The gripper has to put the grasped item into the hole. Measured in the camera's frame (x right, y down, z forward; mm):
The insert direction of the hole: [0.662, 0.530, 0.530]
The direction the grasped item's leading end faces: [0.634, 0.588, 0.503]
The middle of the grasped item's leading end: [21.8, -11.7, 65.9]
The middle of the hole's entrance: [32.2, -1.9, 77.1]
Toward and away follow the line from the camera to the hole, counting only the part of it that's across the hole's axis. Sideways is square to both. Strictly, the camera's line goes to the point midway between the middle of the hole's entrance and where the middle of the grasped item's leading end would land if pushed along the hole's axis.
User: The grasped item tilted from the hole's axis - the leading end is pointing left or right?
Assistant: Left

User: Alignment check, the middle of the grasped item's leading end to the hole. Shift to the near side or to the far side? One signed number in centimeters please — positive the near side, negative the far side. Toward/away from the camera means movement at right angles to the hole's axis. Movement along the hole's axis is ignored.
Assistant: -0.14

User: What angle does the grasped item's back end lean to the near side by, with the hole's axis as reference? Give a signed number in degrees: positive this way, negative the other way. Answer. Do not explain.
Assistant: -3

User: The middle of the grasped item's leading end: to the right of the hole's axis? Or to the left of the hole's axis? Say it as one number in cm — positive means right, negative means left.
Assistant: +0.18
